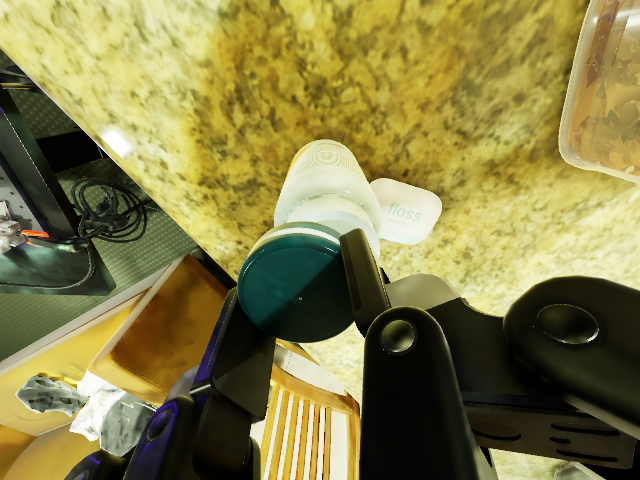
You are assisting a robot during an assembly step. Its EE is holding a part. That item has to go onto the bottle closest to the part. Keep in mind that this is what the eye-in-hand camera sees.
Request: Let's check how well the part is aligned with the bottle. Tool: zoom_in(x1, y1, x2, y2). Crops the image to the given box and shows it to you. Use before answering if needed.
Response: zoom_in(190, 100, 430, 340)
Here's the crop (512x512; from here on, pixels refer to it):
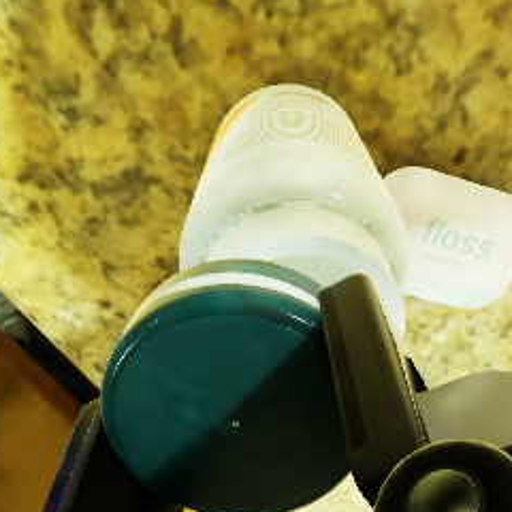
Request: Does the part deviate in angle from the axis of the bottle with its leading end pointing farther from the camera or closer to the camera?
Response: farther
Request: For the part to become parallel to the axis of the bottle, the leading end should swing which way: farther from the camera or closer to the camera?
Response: closer
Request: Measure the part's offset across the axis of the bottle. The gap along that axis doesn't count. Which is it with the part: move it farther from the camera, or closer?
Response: Move it closer to the camera, 2.1 mm.
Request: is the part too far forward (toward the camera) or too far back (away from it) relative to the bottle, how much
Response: too far back, 2.1 mm
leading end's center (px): (244, 369)
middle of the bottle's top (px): (298, 332)
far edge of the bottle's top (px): (295, 410)
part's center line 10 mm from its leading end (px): (238, 405)
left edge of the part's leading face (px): (125, 366)
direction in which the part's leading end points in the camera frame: [0.03, -0.42, 0.91]
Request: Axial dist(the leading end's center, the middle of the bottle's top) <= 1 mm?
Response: no
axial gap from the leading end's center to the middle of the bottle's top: 8.0 mm
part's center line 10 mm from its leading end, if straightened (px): (240, 411)
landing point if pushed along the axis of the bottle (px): (246, 341)
